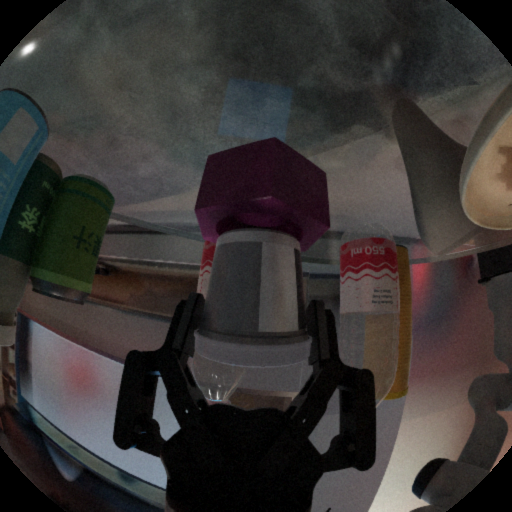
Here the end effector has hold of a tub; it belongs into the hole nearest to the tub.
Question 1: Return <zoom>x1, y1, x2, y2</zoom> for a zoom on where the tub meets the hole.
<zoom>130, 180, 370, 420</zoom>
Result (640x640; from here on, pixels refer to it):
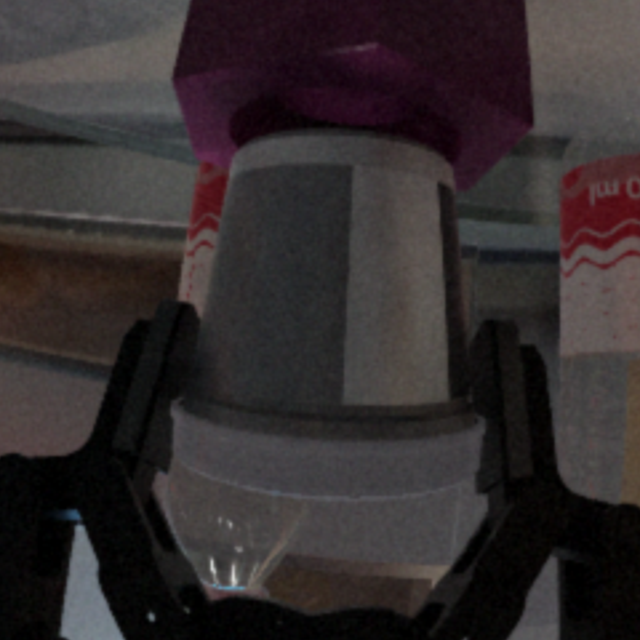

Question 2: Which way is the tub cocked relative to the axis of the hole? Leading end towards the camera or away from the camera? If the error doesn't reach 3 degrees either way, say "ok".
Towards

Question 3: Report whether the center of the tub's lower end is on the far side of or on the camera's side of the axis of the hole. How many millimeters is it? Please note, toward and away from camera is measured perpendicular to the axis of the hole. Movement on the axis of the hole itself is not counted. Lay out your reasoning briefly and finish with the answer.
Leading end at [343, 162], hole at [344, 144]
Gap along the axis ≈ 9.7 mm
Pushed straight in, it lands at [346, 125]
Its miss has a component of 18.6 px towards the camera
Scale that way ≈ 1.6 px/mm
Offset = 18.6 / 1.6 = 11.6 mm
Answer: Camera's side, 11.6 mm
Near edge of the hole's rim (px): [349, 88]
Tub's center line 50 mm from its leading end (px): [330, 377]
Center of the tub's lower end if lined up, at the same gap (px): [341, 179]
